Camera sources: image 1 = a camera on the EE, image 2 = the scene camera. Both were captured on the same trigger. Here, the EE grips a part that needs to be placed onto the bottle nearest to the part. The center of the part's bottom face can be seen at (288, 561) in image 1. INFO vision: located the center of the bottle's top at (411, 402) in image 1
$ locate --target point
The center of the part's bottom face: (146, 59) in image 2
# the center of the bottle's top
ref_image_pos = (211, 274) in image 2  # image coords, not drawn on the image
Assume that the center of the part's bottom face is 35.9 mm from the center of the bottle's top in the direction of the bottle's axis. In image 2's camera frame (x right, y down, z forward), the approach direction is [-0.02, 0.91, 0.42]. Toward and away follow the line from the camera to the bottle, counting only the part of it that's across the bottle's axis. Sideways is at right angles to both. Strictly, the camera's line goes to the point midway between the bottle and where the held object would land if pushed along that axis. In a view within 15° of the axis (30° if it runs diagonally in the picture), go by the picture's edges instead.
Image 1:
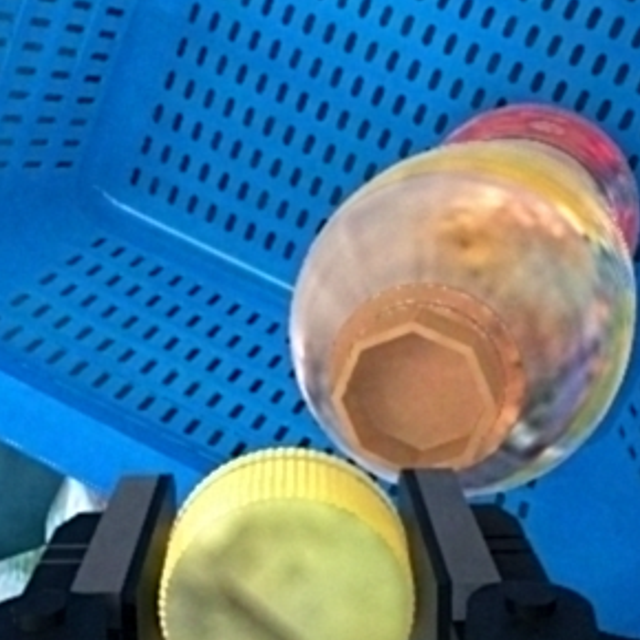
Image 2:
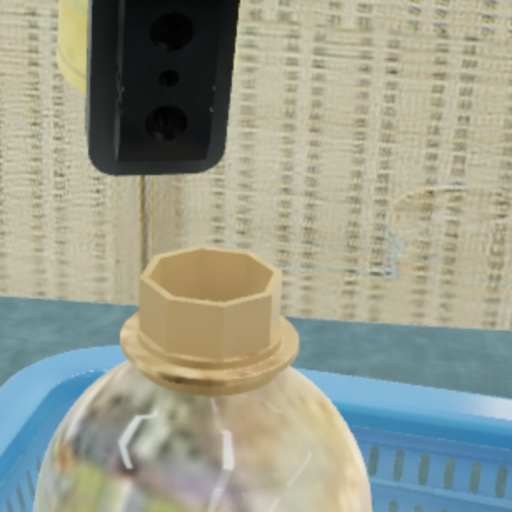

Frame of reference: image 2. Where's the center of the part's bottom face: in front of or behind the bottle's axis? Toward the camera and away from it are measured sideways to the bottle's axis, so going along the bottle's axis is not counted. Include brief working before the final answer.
Image 2: leading end at (146, 59), bottle at (211, 274)
Image 1: leading end at (288, 561), bottle at (411, 402)
Let g be the gap along the axis, d the offset away from image 2's camera, and s the offset to the right in image 2
s ≈ -11.9 mm
In image 2 it looks 35.9 mm out along the axis: 0.91 g + 0.42 d + 0.01 s = 35.9
In image 1 it looks -4.2 mm across the axis (right is positive): -0.95 d - 0.31 s = -4.2
Solving: g = 35.7 mm, d = 8.3 mm
Answer: behind
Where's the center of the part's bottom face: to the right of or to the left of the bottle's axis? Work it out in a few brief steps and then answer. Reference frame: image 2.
Leading end at (146, 59), bottle at (211, 274)
Gap along the axis ≈ 35.9 mm
Pushed straight on, it lands at (144, 253)
Its miss has a component of 67.3 px to the left
Scale that way ≈ 5.65 px/mm
Offset = 67.3 / 5.65 = 11.9 mm
Answer: left
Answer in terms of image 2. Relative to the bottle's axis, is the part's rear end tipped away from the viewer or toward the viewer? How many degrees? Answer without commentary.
toward, 15 degrees
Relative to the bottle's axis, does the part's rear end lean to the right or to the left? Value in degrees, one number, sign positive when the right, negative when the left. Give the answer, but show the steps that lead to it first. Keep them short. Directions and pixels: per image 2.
Leading end at (146, 59)
10 mm back along its center line: (149, 7)
If it were straight, that would be at (147, 1)
The difference has a component of 2.3 px to the right
At about 6.05 px/mm, that's 2.3 / 6.05 = 0.4 mm
Its rear end leans asin(0.4 / 10) = 2° that way, so its leading end points to the left
Answer: 2
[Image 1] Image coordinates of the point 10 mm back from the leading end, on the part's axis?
(288, 597)
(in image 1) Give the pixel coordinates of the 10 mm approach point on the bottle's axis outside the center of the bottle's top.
(400, 423)
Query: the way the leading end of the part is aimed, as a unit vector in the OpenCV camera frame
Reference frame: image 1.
[-0.03, -0.23, 0.97]
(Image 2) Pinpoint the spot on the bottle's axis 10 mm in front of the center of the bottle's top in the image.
(212, 221)
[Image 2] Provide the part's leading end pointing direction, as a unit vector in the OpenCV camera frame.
[-0.05, 0.76, 0.65]
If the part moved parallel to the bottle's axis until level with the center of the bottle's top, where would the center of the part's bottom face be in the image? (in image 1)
(347, 464)
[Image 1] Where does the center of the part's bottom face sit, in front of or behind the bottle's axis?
behind
